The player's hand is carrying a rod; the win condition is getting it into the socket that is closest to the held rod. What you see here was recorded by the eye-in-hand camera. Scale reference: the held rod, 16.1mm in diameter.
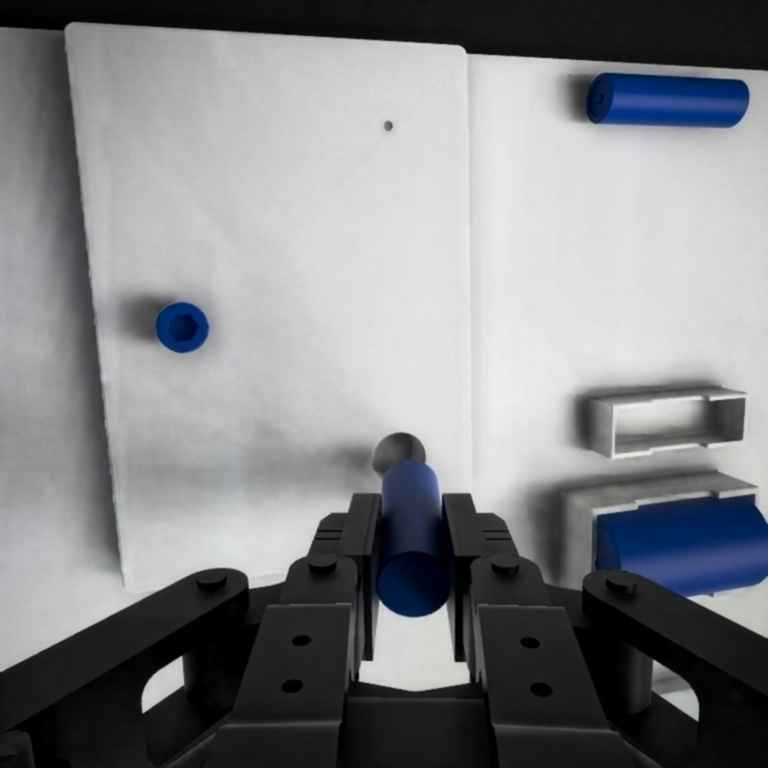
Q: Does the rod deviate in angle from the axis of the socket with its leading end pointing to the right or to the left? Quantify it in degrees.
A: right, 15.3°
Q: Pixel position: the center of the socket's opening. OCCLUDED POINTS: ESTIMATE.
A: (399, 459)
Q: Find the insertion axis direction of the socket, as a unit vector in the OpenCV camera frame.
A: [-0.24, -0.15, 0.96]
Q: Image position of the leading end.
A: (410, 485)
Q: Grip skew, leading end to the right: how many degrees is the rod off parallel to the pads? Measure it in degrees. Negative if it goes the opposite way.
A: -0.7
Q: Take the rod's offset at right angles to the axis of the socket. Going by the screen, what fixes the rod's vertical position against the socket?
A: Bring it higher
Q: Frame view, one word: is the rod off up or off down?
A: down
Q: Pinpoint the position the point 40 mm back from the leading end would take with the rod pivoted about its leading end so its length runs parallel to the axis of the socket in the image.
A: (460, 539)
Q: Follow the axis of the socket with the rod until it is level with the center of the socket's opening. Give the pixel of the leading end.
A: (399, 473)
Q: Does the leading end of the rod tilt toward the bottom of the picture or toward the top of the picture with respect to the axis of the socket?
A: up
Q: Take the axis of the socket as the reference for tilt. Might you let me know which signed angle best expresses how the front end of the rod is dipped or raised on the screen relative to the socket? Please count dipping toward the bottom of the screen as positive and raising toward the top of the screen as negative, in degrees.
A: -7.3°
